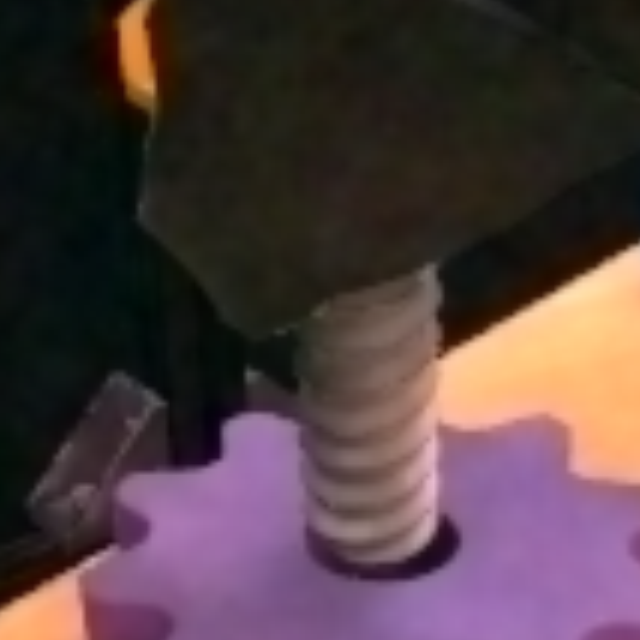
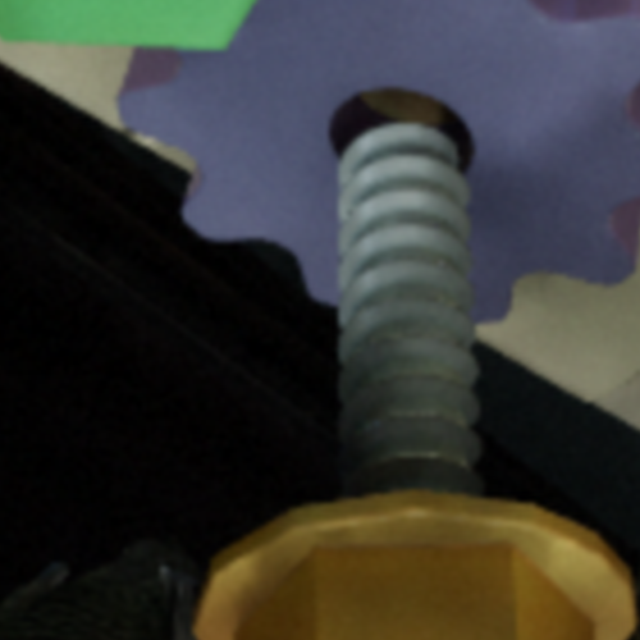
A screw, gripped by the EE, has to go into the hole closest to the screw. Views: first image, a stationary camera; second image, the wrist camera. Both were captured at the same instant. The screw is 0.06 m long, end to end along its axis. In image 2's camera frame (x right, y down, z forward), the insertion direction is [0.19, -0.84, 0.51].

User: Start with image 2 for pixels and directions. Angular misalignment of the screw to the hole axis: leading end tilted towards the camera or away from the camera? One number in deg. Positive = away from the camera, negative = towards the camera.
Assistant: +3
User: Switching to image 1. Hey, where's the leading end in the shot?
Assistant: (376, 521)
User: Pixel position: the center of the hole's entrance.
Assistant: (382, 537)
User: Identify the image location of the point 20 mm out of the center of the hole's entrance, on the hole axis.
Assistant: (376, 334)
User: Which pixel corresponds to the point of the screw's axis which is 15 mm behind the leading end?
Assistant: (373, 389)
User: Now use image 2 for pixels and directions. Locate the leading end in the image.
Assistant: (399, 160)
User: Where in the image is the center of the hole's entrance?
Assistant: (400, 142)
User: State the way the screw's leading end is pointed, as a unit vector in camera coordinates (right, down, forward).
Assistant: [0.01, -0.84, 0.55]
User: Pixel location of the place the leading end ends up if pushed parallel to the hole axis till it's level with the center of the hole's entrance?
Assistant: (402, 146)
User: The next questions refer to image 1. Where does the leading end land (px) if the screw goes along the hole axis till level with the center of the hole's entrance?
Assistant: (376, 538)
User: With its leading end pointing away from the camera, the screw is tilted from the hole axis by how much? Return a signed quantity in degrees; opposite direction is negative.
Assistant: +11
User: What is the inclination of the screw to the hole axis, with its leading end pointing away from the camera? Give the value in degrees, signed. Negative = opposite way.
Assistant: +11
